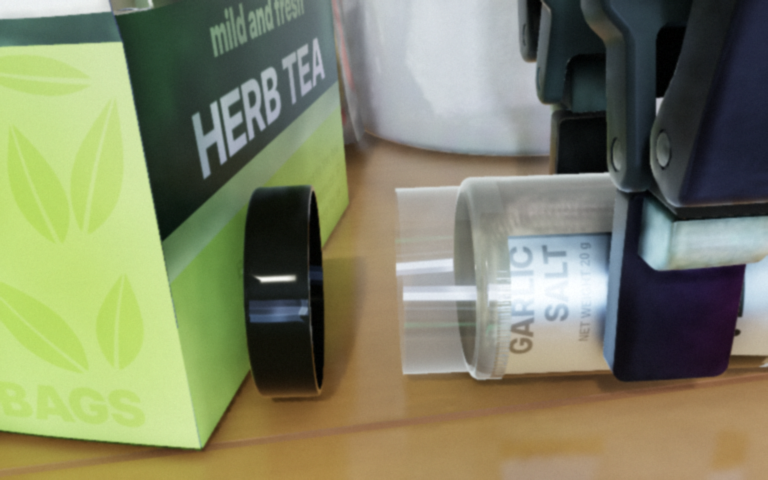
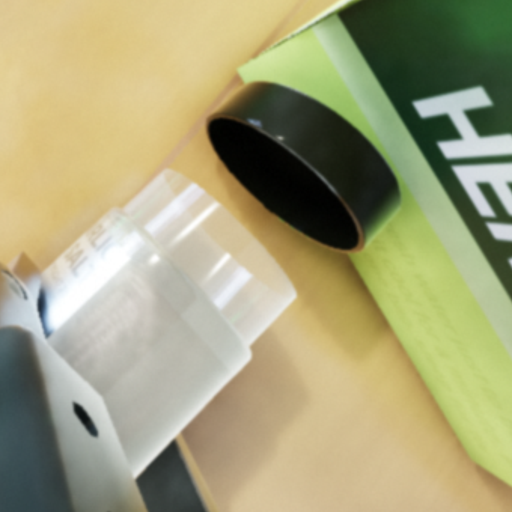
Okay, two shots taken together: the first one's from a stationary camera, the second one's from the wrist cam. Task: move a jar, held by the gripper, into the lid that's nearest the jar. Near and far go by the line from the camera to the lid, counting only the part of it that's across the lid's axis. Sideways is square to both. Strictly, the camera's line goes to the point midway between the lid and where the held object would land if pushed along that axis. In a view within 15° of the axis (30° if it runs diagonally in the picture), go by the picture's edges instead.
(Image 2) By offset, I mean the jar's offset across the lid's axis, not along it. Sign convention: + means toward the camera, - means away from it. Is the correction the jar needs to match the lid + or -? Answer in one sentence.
The correction is -.

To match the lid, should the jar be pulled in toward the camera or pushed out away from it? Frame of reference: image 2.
Pushed out
